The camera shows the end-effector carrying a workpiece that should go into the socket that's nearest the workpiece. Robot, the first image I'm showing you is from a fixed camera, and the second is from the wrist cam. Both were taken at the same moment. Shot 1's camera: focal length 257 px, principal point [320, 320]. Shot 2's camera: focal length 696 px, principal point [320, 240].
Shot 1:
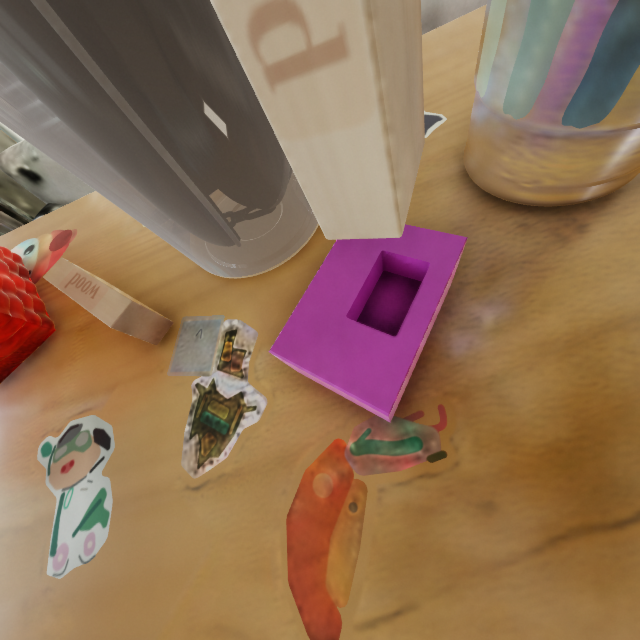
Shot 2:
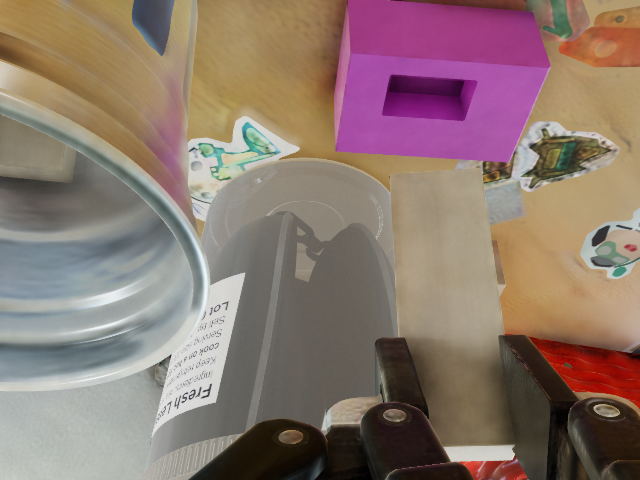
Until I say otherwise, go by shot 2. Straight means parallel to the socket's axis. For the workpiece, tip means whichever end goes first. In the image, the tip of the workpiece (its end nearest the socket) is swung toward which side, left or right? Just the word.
right
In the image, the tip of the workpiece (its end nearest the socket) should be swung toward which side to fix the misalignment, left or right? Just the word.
left
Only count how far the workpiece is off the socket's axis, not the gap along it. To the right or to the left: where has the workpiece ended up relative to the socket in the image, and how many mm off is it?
To the left, 2.0 mm
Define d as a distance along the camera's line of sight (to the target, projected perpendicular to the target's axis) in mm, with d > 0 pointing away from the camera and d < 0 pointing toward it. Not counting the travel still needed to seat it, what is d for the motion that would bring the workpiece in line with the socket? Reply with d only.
-1.5
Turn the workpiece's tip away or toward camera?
away
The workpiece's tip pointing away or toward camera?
toward
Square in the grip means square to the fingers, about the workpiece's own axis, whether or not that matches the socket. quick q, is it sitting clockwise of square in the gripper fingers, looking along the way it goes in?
no
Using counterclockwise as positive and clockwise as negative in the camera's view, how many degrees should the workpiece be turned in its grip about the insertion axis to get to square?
-6.9°
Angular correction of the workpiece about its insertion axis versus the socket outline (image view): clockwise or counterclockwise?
clockwise
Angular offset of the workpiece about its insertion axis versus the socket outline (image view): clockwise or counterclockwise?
counterclockwise
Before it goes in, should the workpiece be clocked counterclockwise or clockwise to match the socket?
clockwise
